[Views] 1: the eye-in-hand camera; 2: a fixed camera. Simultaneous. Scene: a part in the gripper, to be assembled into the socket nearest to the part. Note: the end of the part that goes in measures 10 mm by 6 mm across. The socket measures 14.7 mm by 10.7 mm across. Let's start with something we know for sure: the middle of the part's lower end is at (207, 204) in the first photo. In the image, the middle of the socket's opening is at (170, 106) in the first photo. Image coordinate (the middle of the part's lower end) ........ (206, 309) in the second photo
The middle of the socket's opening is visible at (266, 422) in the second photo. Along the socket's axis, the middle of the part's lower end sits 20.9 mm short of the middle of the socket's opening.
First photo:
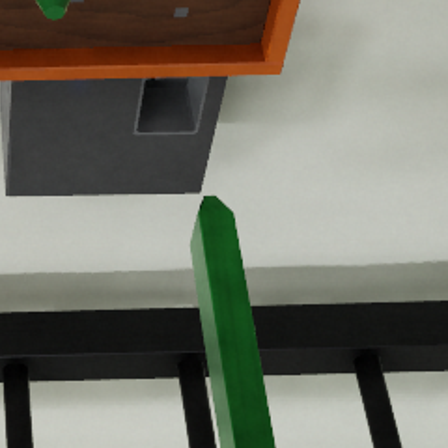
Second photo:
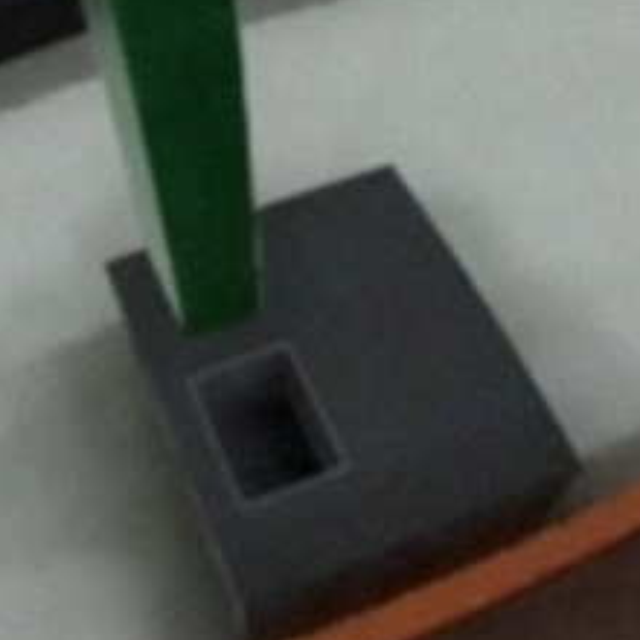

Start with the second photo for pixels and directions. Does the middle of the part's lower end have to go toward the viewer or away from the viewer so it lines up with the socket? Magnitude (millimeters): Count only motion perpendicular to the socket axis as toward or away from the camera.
Toward, 0.4 mm
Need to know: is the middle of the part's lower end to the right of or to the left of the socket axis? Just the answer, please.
Left
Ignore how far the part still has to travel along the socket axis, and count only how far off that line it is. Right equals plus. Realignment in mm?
4.0 mm
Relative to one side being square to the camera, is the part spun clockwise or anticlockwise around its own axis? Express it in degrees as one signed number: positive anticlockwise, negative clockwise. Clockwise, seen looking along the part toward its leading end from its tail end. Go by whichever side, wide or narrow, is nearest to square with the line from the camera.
13.3
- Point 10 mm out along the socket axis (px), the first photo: (177, 149)
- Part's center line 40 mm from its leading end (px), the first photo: (242, 418)
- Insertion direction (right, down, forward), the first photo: [-0.01, -0.76, 0.65]
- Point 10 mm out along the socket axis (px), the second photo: (262, 373)
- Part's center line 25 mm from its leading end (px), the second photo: (164, 63)
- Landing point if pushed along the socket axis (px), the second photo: (226, 423)
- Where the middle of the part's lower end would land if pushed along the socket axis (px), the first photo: (190, 111)
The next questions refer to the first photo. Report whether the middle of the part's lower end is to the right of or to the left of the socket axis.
Right
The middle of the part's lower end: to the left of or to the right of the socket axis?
Right
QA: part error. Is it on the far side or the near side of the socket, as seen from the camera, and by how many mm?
Far side, 2.3 mm
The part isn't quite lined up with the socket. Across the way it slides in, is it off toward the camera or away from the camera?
away
